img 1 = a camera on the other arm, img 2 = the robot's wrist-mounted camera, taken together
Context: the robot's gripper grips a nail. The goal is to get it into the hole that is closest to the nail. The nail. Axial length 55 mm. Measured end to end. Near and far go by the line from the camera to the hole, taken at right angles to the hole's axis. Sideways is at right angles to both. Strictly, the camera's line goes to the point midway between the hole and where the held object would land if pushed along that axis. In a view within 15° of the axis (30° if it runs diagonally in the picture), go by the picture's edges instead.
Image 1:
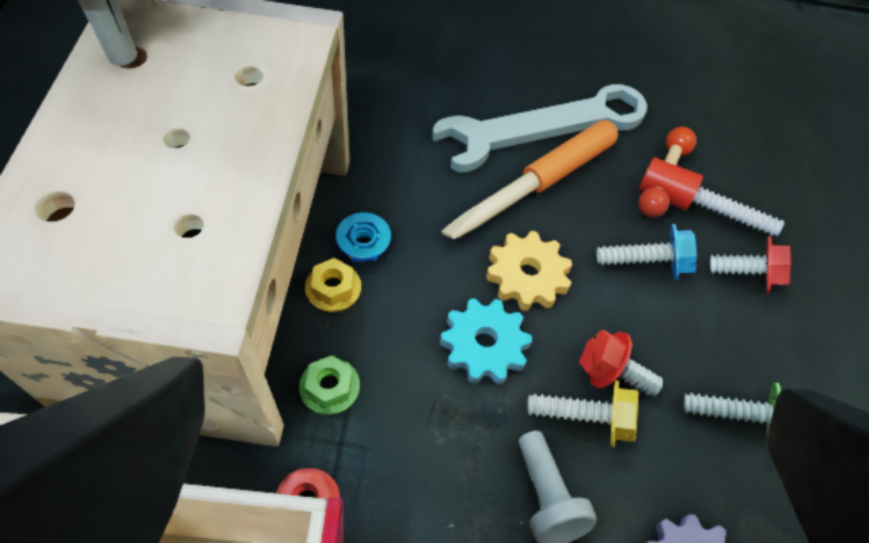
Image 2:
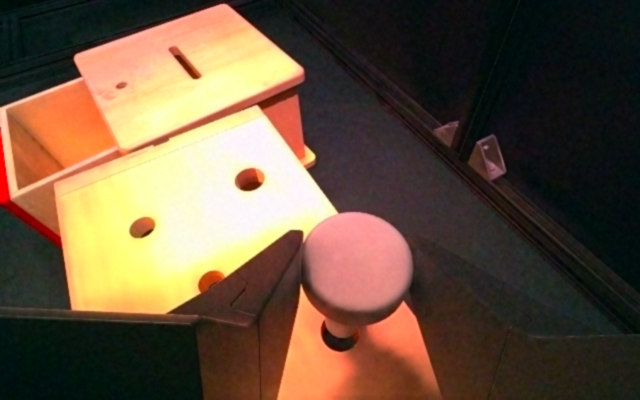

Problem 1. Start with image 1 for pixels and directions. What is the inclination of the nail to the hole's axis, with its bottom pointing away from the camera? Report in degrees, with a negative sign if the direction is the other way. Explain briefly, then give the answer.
If it were straight, the nail would be seen about 50° from end-on
It's seen about 54° from end-on
Its tail end leans 54 - 50 = 4° farther from the camera, so its bottom points closer to the camera
Answer: -4

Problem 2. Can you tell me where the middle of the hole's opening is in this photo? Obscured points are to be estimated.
[131, 57]

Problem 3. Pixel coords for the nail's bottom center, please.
[123, 56]

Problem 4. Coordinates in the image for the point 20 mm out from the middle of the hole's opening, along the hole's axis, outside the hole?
[118, 25]

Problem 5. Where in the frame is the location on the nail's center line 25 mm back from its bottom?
[103, 13]

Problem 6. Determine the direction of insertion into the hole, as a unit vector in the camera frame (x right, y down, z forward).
[-0.07, 0.52, 0.85]

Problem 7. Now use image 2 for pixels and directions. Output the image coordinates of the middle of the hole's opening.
[340, 331]

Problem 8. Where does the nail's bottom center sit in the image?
[342, 320]

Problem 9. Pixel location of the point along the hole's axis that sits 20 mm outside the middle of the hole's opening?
[340, 314]

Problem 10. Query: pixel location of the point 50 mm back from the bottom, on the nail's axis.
[355, 264]

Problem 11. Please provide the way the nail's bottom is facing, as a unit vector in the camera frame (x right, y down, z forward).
[-0.03, 0.60, 0.80]

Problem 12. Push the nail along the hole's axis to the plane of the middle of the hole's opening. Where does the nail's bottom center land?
[342, 322]

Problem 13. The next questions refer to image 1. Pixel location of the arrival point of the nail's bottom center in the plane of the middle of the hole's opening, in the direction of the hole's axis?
[124, 60]

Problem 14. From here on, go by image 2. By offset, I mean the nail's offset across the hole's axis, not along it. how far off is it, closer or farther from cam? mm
farther, 3.5 mm

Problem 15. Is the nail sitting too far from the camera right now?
Yes
